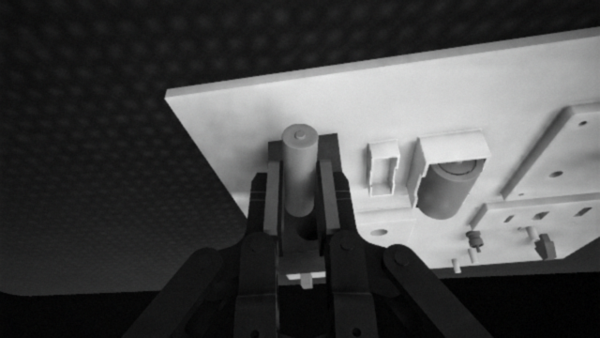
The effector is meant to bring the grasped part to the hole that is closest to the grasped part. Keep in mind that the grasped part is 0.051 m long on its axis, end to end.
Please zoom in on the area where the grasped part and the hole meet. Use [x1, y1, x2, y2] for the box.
[220, 130, 380, 290]
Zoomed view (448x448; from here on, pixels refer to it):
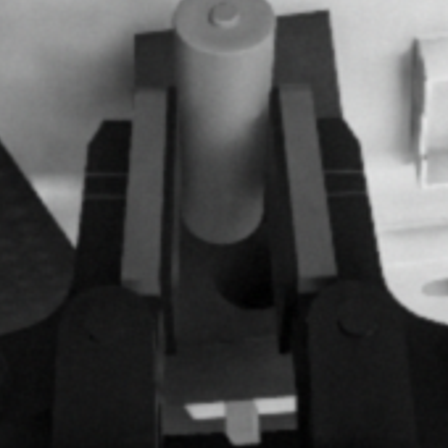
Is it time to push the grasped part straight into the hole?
No. Swing the grasped part's rear end 11° left and 5° closer to the camera, pivoting on its leading end. Move the grasped part 2.9 mm right and 8.0 mm closer to the camera. Then guide it straight in.
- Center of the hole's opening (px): [256, 265]
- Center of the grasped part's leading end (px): [221, 211]
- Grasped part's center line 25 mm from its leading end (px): [223, 126]
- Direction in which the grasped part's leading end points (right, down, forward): [-0.01, 0.65, 0.76]
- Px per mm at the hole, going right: 5.2
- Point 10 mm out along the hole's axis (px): [249, 243]
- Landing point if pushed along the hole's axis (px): [230, 234]
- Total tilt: 13°
